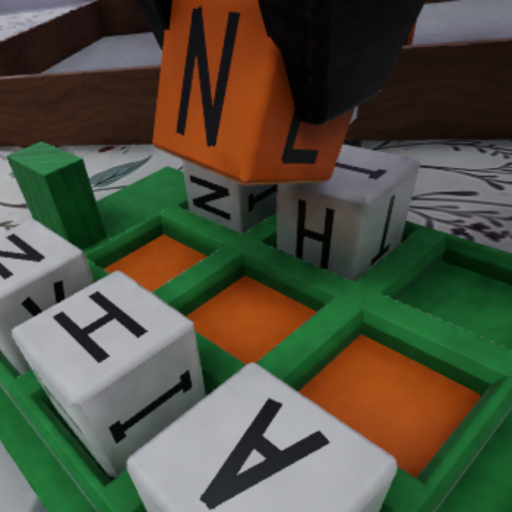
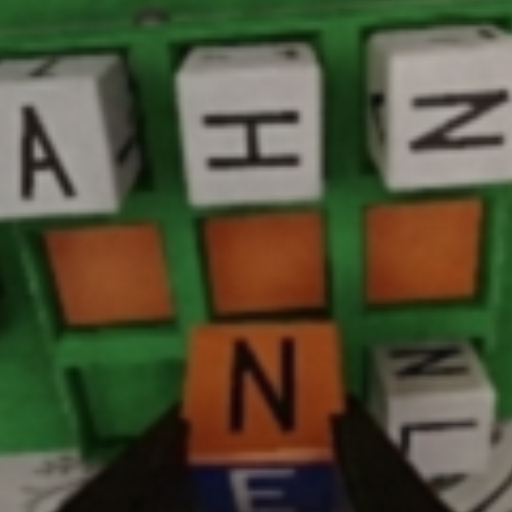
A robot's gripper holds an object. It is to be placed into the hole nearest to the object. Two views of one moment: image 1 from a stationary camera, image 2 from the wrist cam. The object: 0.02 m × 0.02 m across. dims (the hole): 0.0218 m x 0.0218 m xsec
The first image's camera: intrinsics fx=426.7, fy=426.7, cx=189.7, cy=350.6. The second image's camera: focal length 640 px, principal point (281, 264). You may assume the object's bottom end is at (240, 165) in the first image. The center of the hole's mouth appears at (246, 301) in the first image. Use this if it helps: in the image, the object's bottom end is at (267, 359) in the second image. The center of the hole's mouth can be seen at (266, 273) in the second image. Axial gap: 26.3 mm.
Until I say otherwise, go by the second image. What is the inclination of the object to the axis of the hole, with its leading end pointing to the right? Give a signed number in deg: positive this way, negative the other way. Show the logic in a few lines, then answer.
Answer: Leading end at (267, 359)
20 mm back along its center line: (266, 493)
If it were straight, that would be at (269, 459)
The difference has a component of 4.0 px to the left
At about 8.14 px/mm, that's 4.0 / 8.14 = 0.5 mm
Its rear end leans asin(0.5 / 20) = 1° that way, so its leading end points to the right
Answer: +1

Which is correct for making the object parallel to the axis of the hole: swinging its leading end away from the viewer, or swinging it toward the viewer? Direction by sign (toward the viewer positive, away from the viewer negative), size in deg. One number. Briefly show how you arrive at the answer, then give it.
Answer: Leading end at (267, 359)
20 mm back along its center line: (266, 493)
If it were straight, that would be at (269, 459)
The difference has a component of 42.3 px away from the viewer
At about 5.98 px/mm, that's 42.3 / 5.98 = 7.1 mm
Its rear end leans asin(7.1 / 20) = 21° that way, so its leading end points toward the viewer
Answer: -21

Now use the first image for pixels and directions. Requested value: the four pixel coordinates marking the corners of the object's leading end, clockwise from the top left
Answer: (147, 147), (239, 150), (332, 184), (243, 187)

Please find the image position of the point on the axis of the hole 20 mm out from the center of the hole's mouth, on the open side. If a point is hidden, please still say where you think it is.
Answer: (241, 205)

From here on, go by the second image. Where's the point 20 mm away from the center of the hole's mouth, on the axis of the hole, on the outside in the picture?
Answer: (267, 334)

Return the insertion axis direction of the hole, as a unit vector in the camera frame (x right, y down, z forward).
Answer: [-0.03, -0.46, 0.89]

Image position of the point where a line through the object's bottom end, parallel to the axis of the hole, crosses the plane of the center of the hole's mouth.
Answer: (266, 275)

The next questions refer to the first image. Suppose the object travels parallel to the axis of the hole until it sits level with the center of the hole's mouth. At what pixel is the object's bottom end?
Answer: (247, 301)
